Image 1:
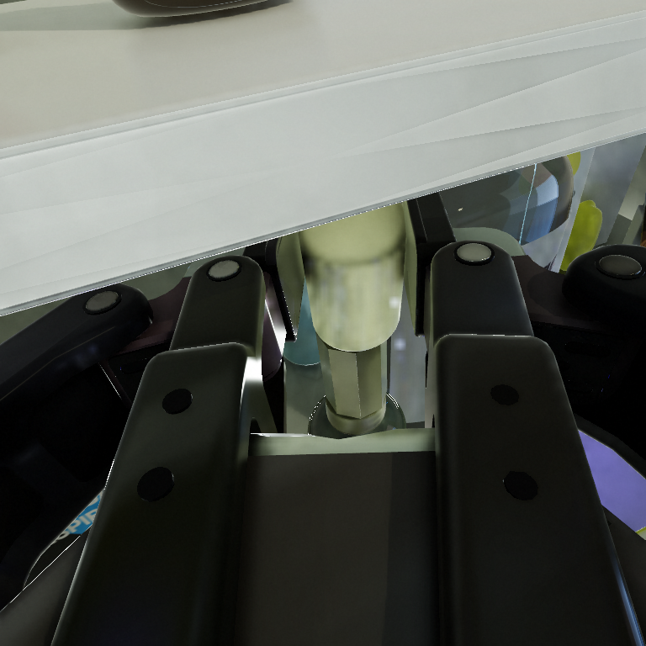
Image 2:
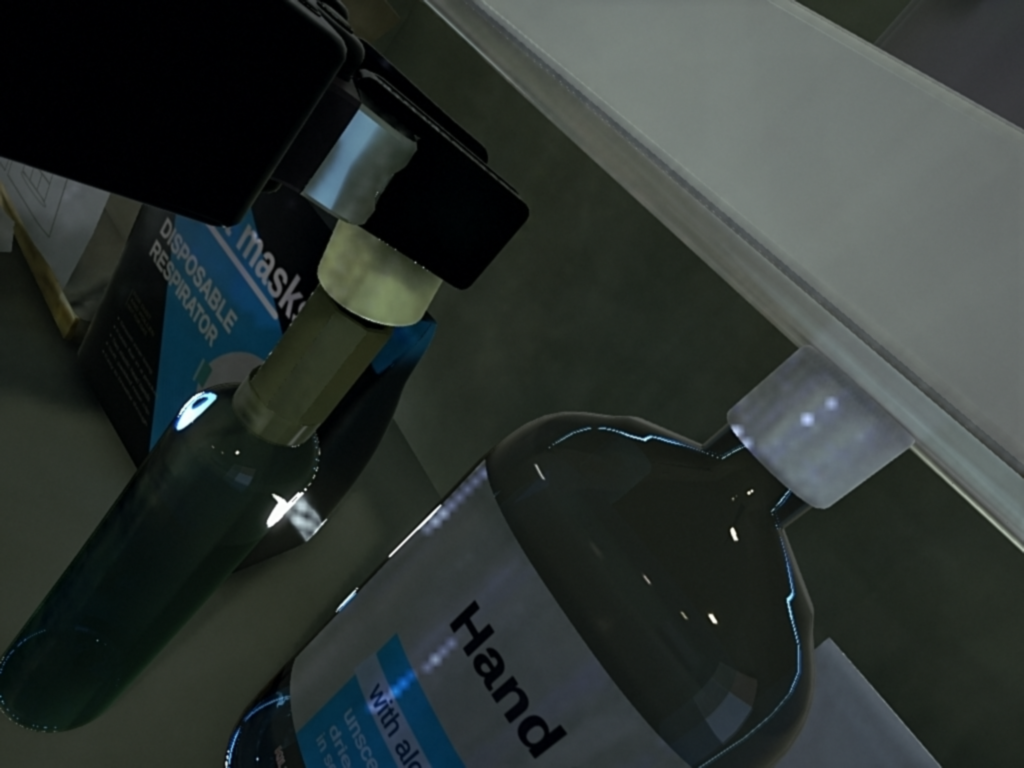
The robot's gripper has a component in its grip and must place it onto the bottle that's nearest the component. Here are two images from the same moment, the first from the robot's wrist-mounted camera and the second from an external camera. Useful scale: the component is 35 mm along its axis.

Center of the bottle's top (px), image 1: [350, 327]
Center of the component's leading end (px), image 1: [356, 316]
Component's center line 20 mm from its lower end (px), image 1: [352, 268]
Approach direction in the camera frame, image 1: [0.11, 0.73, 0.67]
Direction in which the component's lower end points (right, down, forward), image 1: [0.11, 0.59, 0.80]
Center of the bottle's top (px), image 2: [358, 304]
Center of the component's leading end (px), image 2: [370, 295]
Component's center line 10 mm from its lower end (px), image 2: [387, 258]
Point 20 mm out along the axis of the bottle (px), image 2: [408, 237]
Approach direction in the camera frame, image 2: [-0.64, 0.69, 0.34]
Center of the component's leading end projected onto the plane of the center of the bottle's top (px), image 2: [360, 308]
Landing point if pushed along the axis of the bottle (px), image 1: [356, 327]

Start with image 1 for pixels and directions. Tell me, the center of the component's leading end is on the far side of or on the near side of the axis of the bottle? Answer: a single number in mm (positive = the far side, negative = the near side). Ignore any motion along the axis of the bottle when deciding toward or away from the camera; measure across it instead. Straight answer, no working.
+0.1

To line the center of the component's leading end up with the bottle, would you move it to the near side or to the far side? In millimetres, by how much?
0.1 mm to the near side

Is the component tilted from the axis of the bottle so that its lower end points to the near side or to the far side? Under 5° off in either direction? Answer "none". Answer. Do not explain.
Far side

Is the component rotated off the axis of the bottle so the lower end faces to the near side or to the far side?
Far side
